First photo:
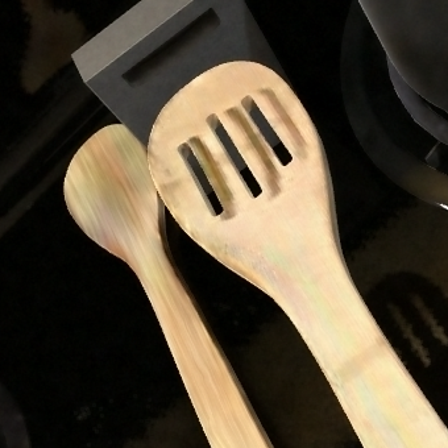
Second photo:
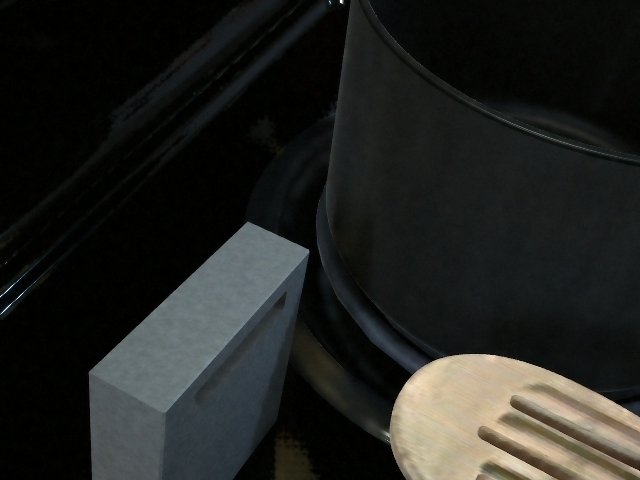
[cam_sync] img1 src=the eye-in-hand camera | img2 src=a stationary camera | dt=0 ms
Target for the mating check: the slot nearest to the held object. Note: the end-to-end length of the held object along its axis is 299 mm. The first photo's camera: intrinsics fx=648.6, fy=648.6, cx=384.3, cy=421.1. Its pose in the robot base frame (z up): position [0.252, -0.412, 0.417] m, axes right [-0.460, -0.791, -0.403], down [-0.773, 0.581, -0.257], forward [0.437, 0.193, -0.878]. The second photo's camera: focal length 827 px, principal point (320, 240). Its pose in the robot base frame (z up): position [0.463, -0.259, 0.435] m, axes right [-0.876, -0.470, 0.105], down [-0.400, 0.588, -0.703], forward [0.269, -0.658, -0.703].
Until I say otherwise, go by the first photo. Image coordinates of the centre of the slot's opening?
(173, 51)

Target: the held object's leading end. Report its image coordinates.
(194, 86)

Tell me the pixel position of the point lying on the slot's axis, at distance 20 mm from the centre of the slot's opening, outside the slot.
(188, 77)

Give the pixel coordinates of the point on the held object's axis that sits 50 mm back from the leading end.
(242, 167)

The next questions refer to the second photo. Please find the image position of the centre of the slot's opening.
(242, 350)

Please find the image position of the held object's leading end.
(399, 394)

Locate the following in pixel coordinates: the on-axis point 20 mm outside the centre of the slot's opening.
(307, 383)

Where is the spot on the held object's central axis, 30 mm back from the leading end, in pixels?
(513, 450)

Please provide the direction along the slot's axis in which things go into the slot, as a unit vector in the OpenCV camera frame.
[-0.88, -0.40, 0.27]

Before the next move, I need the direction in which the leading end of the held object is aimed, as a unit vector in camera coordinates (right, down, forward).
[-0.88, -0.39, 0.28]

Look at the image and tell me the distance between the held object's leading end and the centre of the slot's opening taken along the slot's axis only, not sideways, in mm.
44.1 mm

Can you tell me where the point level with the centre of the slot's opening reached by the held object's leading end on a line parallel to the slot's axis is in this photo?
(248, 319)

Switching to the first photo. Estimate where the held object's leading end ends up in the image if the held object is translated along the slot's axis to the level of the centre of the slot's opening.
(157, 26)

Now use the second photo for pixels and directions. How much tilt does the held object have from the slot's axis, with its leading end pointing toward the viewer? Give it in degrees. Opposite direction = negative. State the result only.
-1

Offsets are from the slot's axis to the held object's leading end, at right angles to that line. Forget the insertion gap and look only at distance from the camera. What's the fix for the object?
Move it away from the camera.

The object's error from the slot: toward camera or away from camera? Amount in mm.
Toward camera, 8.0 mm.

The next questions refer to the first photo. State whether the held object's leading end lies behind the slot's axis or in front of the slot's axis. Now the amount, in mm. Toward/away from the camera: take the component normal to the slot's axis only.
in front, 11.3 mm

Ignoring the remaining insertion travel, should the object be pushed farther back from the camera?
Yes.
